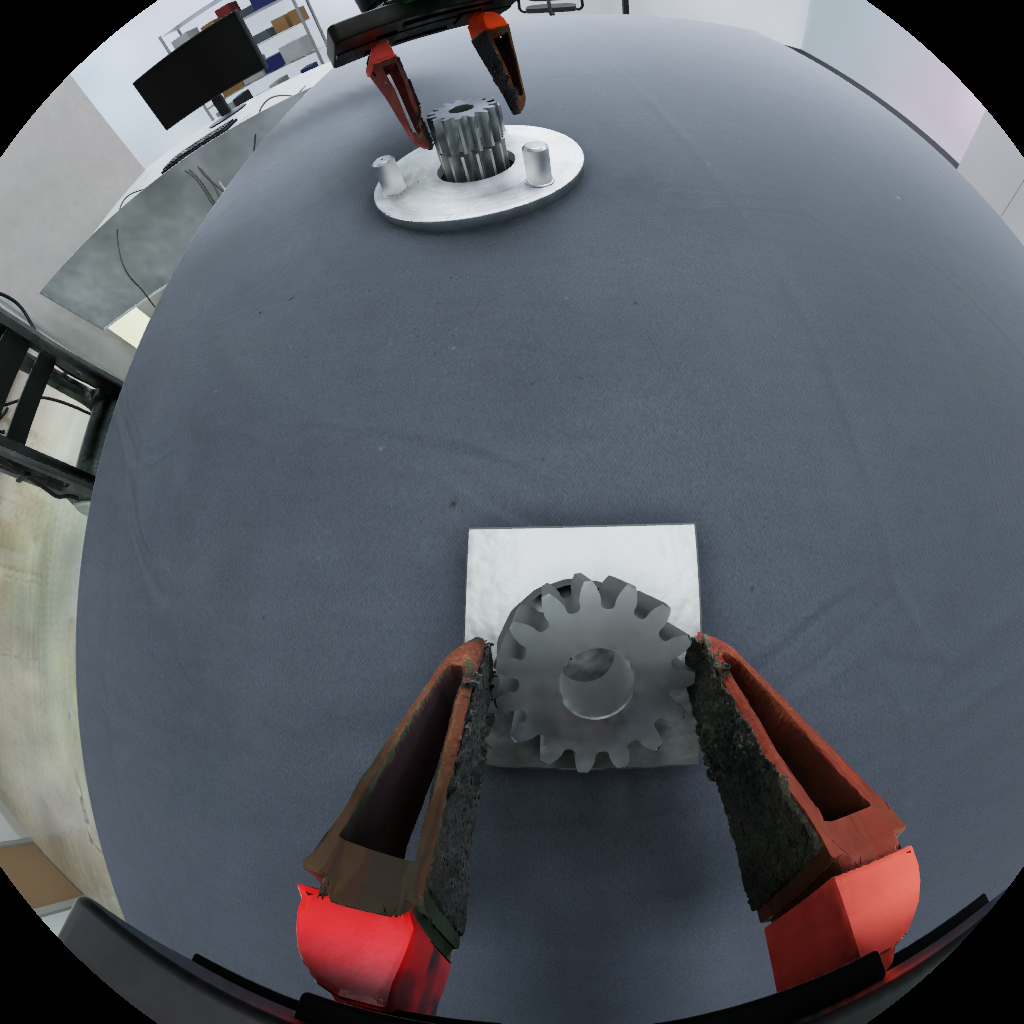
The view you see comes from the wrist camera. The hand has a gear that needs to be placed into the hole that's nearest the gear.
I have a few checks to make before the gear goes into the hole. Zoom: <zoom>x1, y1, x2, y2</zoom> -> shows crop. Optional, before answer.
<zoom>450, 480, 730, 760</zoom>
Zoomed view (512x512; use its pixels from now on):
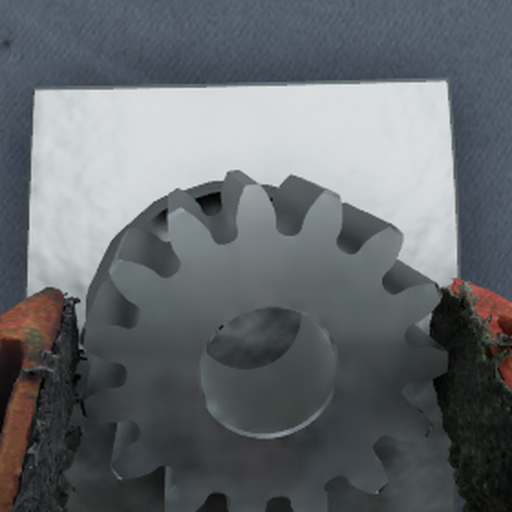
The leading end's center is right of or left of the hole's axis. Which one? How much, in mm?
right, 3 mm
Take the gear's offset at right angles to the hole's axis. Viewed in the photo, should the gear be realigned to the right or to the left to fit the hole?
Left
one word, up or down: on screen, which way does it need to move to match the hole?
down
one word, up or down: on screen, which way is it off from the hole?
up
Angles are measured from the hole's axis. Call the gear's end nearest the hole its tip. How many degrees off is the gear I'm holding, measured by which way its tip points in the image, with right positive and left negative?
-4°
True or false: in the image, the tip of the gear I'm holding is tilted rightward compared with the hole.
False
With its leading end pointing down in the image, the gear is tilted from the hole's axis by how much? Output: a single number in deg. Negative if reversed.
-12
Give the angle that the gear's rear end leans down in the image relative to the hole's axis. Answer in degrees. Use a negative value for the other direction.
+12
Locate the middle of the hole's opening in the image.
(228, 324)
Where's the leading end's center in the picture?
(247, 318)
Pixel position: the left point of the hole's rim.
(83, 325)
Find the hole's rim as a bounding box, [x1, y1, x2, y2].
[85, 181, 373, 466]
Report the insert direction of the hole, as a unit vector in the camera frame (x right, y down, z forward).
[0.15, 0.28, 0.95]
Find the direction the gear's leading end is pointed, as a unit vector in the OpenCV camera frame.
[0.07, 0.08, 0.99]
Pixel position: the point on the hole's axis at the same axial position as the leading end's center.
(228, 326)
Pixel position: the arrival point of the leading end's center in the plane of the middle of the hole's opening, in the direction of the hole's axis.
(247, 316)
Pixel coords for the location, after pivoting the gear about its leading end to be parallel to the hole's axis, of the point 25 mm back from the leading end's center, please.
(252, 327)
